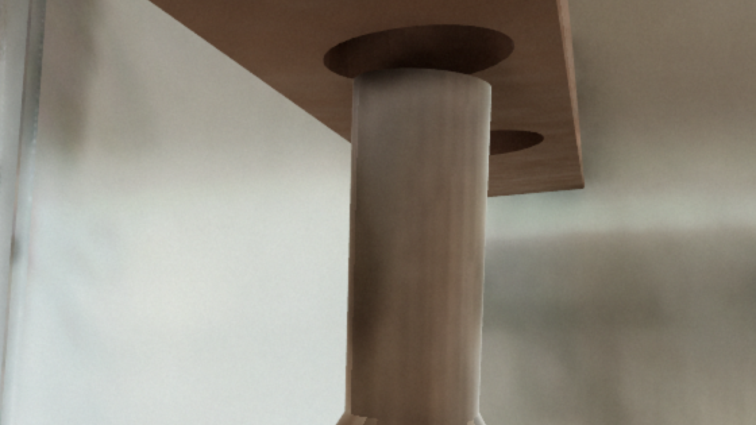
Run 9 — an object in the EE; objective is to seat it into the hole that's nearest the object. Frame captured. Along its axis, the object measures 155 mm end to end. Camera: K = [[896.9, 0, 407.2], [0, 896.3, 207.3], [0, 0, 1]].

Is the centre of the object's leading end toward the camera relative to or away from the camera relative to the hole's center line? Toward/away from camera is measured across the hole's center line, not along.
away
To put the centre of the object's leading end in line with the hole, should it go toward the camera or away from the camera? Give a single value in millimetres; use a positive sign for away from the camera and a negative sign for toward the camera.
-1.8
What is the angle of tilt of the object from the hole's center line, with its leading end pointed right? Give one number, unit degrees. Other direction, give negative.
7
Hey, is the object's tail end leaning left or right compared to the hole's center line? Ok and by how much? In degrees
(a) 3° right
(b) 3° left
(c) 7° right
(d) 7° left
d
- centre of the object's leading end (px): [422, 82]
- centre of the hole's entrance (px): [418, 56]
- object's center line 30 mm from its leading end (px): [405, 331]
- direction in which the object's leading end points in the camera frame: [0.07, -0.99, 0.13]
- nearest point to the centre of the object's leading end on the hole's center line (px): [420, 78]
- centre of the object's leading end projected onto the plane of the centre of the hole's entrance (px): [420, 60]
